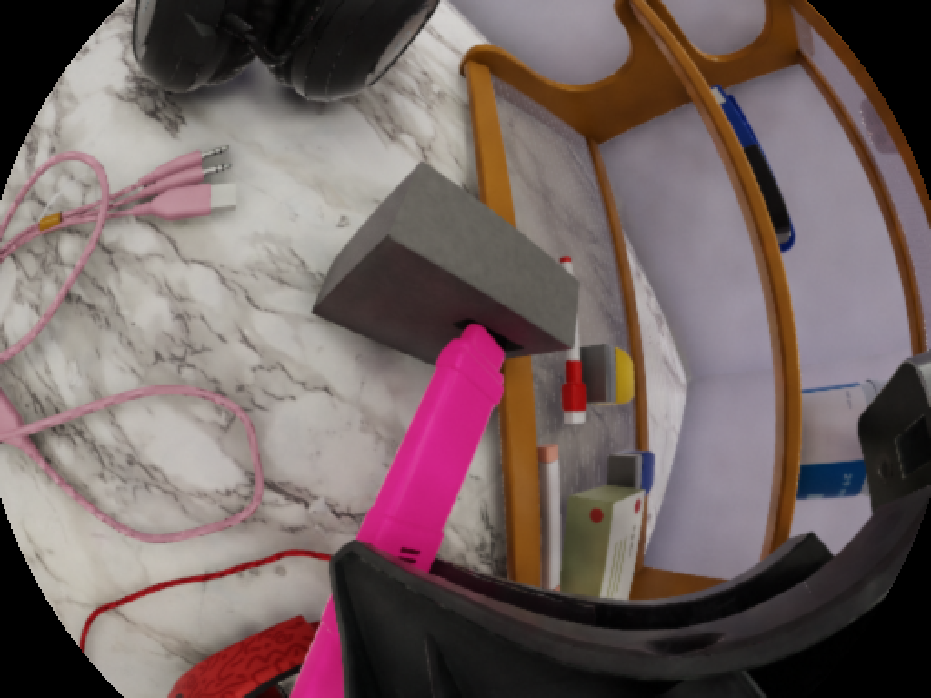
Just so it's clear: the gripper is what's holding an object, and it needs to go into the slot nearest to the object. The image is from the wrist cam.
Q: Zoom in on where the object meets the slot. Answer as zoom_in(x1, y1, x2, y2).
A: zoom_in(240, 270, 570, 600)
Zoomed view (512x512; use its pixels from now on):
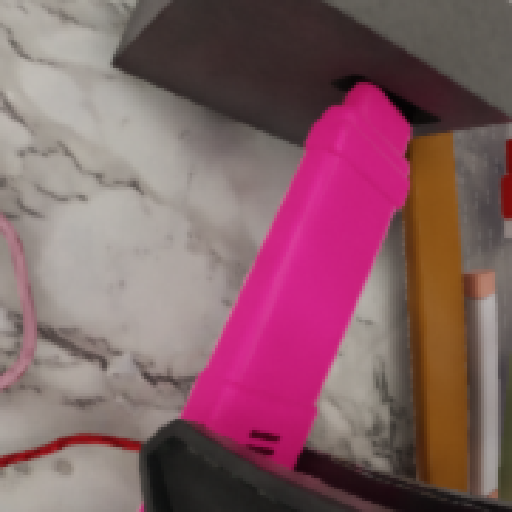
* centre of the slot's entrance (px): (387, 102)
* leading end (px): (385, 103)
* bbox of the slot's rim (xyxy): [326, 73, 444, 126]
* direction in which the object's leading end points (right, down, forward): [0.37, -0.83, 0.41]
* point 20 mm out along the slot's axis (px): (369, 186)
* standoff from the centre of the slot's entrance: 2 mm
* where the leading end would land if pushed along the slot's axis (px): (386, 97)

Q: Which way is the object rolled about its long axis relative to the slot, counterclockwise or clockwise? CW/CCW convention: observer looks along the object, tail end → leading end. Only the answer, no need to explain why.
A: clockwise

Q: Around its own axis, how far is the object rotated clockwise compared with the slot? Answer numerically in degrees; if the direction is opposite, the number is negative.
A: +13.1

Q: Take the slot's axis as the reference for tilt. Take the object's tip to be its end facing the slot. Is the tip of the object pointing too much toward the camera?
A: No

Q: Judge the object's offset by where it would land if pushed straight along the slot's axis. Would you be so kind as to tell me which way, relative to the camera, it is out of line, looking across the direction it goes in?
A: Toward the camera

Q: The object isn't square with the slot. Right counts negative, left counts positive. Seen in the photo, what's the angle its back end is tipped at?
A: 9.7°

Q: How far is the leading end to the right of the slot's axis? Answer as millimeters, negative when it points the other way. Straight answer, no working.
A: 0
